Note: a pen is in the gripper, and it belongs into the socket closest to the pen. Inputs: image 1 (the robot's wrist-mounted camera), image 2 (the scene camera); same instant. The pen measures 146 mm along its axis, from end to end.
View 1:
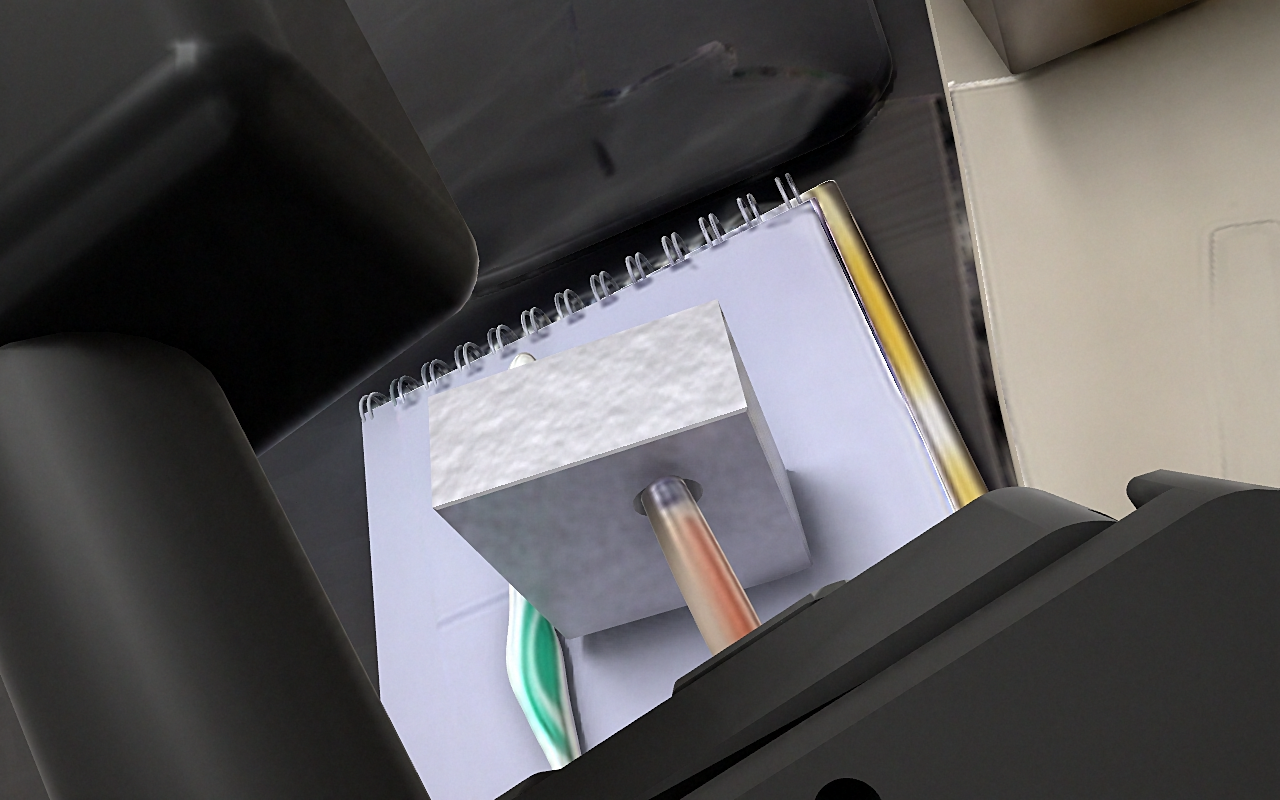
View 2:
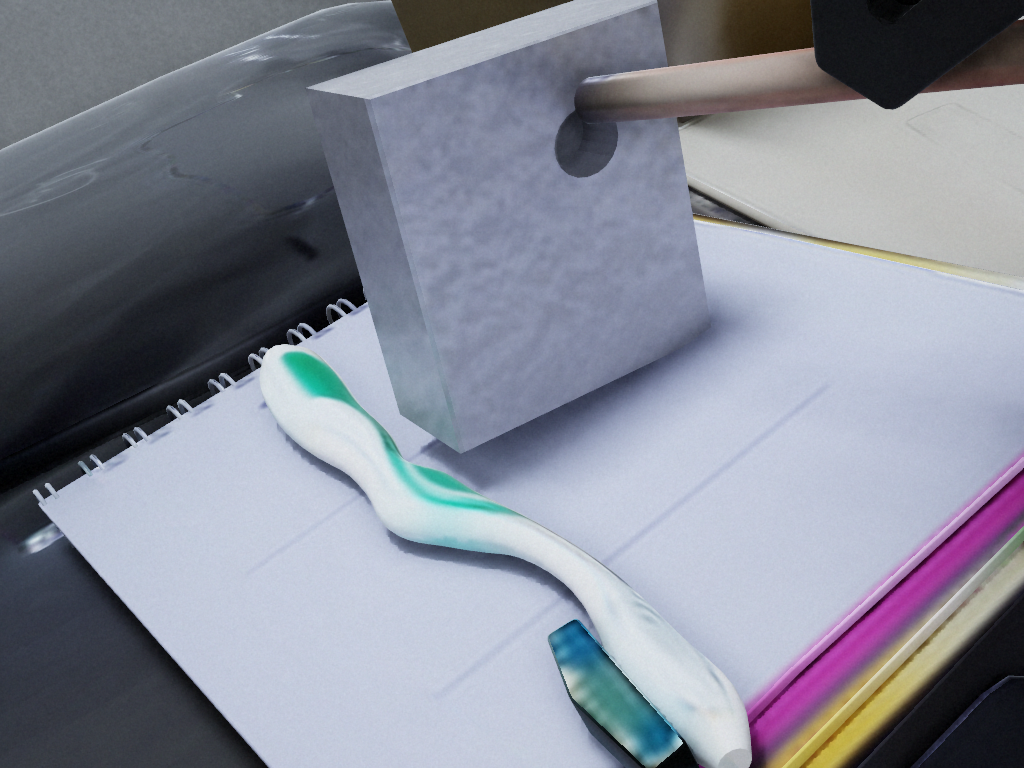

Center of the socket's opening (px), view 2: (586, 141)
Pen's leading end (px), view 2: (591, 100)
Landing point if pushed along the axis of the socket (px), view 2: (582, 99)
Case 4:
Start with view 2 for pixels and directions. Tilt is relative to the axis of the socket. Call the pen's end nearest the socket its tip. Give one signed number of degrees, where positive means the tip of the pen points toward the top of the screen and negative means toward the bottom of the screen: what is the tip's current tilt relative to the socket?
-10
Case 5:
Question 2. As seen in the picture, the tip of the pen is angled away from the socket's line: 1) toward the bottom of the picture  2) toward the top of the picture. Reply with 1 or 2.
1
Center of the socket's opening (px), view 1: (667, 498)
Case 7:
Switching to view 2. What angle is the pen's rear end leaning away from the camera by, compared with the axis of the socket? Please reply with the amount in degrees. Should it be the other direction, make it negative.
10
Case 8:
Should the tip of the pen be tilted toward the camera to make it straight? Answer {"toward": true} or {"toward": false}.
{"toward": false}
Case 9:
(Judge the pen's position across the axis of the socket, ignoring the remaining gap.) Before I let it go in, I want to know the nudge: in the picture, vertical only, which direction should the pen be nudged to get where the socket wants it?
Down
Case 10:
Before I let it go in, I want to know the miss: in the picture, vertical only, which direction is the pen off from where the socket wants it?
Up
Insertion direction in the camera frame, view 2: [-0.50, -0.26, 0.82]
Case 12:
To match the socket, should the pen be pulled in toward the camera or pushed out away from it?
Pushed out
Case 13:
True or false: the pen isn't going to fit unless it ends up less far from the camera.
False
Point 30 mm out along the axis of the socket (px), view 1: (695, 632)
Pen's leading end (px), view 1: (662, 491)
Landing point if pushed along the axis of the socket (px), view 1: (659, 478)
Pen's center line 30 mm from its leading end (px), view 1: (723, 610)
